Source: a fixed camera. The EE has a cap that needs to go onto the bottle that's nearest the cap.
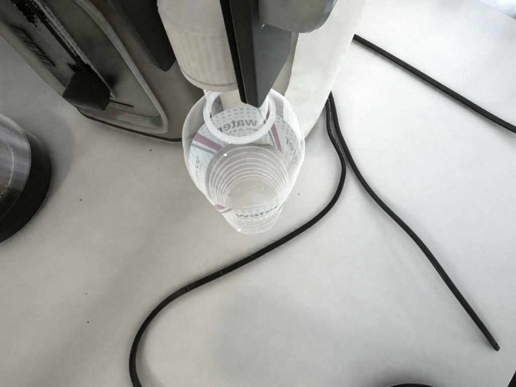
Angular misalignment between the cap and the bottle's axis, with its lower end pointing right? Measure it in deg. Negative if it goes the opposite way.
0
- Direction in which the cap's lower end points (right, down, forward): [0.00, 0.29, 0.96]
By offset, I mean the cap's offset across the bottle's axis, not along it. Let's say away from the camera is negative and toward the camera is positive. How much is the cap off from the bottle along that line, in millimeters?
-5.7 mm
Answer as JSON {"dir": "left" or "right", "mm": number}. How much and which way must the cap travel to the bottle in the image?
{"dir": "right", "mm": 3.0}
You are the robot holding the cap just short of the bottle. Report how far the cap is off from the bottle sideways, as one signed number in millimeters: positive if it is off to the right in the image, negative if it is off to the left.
-3.0 mm
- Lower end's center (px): [222, 55]
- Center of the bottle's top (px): [235, 78]
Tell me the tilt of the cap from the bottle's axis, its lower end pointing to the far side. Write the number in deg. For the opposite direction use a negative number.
0
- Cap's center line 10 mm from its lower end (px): [216, 24]
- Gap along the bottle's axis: 3.7 mm
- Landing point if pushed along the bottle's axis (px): [224, 65]
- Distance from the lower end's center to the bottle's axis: 6.5 mm
